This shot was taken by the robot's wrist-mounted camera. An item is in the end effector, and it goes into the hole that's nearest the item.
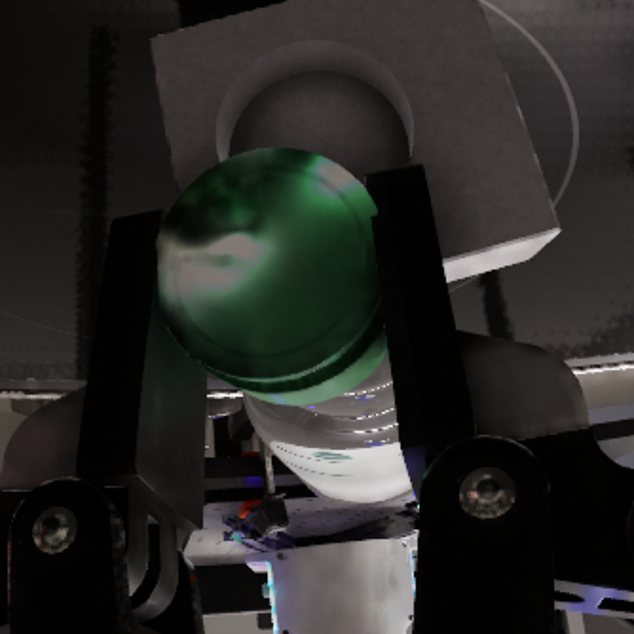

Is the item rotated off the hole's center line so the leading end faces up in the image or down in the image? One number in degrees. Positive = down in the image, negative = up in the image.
+7
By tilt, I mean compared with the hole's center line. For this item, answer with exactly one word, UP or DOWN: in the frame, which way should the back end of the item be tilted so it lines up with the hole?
DOWN
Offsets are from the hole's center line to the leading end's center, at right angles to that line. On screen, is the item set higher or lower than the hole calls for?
lower
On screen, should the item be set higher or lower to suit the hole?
higher
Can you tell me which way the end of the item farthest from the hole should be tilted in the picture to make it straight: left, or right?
Right
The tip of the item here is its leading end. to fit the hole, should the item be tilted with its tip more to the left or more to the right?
left
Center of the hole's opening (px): (314, 129)
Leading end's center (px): (297, 300)
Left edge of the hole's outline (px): (215, 132)
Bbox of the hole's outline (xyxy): [215, 40, 413, 226]
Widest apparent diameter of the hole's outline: 198 px
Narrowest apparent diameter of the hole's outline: 185 px
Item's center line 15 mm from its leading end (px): (272, 269)
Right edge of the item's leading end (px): (404, 295)
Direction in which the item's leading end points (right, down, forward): [0.19, 0.38, 0.90]
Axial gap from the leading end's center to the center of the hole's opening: 4.5 mm
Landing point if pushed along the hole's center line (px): (299, 303)
